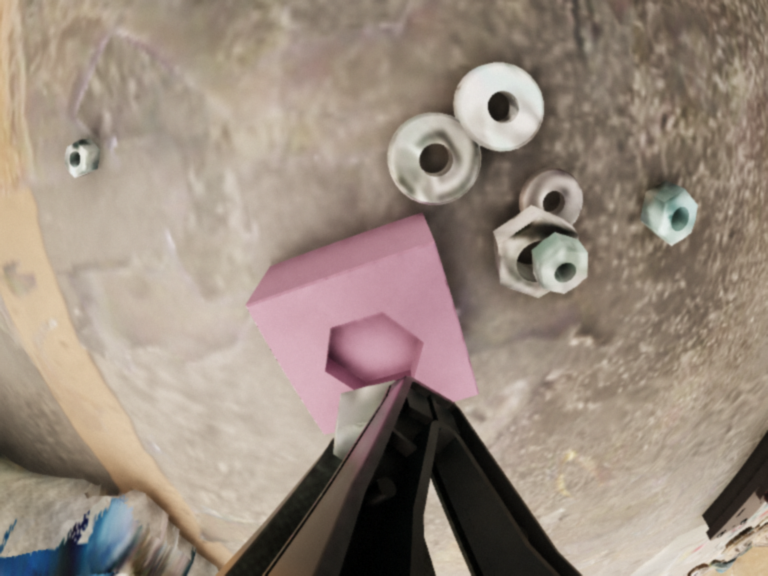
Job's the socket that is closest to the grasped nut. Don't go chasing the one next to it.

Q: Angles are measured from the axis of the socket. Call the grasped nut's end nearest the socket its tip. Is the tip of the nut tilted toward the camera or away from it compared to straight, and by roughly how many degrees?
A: Toward the camera, 6.7°

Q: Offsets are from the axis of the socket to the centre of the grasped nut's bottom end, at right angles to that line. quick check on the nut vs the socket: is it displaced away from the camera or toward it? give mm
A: away from the camera, 2.9 mm

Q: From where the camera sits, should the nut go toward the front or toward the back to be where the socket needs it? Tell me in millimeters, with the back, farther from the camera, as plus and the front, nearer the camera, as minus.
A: -2.9 mm

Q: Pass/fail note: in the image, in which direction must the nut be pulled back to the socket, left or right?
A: Left

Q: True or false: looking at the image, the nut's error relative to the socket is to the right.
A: True

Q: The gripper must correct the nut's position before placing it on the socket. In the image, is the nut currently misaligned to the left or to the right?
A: To the right
